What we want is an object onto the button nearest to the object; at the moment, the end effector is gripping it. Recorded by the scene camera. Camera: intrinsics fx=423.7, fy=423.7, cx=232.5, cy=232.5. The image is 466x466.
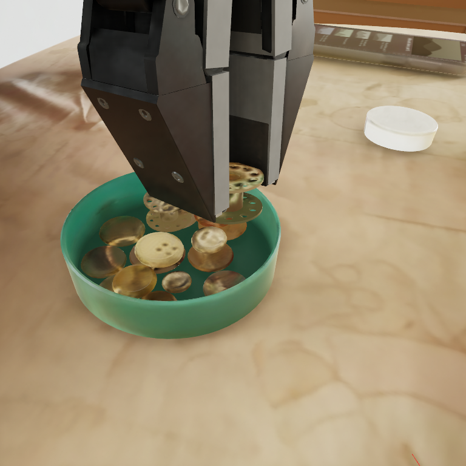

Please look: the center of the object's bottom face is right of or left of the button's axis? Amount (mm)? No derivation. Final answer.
0 mm
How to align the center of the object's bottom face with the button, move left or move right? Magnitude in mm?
0 mm
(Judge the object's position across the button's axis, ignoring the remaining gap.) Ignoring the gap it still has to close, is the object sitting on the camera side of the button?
Yes
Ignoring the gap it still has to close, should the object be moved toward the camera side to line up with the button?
No
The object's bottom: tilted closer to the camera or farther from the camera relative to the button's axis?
closer
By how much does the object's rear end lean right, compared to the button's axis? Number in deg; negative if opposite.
-1
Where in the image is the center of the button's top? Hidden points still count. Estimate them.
(226, 285)
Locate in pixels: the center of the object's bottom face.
(229, 207)
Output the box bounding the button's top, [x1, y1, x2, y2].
[203, 269, 249, 303]
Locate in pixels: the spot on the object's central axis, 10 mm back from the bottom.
(229, 178)
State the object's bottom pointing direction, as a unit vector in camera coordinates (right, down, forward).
[0.00, 0.85, 0.53]
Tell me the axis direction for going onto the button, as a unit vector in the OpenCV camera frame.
[-0.03, 0.77, 0.63]
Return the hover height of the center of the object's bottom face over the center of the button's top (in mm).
40
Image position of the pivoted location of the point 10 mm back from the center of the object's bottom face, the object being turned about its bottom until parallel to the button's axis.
(230, 180)
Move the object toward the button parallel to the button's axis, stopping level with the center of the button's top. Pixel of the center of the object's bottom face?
(227, 294)
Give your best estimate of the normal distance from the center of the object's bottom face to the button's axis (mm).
5
